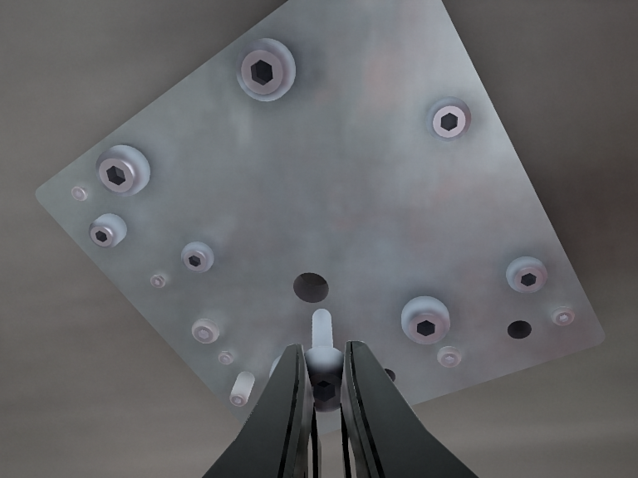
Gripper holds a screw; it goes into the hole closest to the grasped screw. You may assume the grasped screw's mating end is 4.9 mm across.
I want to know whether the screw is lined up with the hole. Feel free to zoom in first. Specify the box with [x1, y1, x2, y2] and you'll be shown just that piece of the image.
[220, 240, 440, 460]
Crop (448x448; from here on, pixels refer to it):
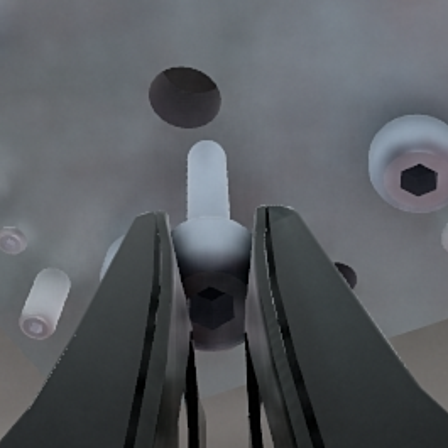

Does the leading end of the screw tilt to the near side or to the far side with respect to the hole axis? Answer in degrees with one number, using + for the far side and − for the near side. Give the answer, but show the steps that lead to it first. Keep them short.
Leading end at (206, 155)
30 mm back along its center line: (211, 299)
If it were straight, that would be at (165, 333)
The difference has a component of 39.4 px to the near side
At about 7.2 px/mm, that's 39.4 / 7.2 = 5.5 mm
Its tail end leans asin(5.5 / 30) = 11° that way, so its leading end points to the far side
Final answer: 11

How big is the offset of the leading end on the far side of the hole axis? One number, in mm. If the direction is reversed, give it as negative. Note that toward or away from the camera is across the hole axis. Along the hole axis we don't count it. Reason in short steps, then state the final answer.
Leading end at (206, 155), hole at (184, 98)
Gap along the axis ≈ 8.5 mm
Pushed straight in, it lands at (215, 117)
Its miss has a component of 11.3 px to the far side
Scale that way ≈ 6.06 px/mm
Offset = 11.3 / 6.06 = 1.9 mm
Final answer: 1.9

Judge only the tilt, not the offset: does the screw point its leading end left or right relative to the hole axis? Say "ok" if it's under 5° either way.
Left

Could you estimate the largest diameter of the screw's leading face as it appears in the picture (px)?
39

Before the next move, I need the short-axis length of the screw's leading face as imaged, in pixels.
34

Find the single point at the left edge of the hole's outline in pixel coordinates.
(149, 88)

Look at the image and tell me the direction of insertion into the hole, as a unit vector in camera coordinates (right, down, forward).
[0.15, -0.46, 0.88]

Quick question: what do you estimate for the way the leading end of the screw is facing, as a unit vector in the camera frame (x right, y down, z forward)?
[-0.01, -0.32, 0.95]

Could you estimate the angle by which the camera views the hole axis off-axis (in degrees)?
35

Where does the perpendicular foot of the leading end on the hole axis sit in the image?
(174, 134)
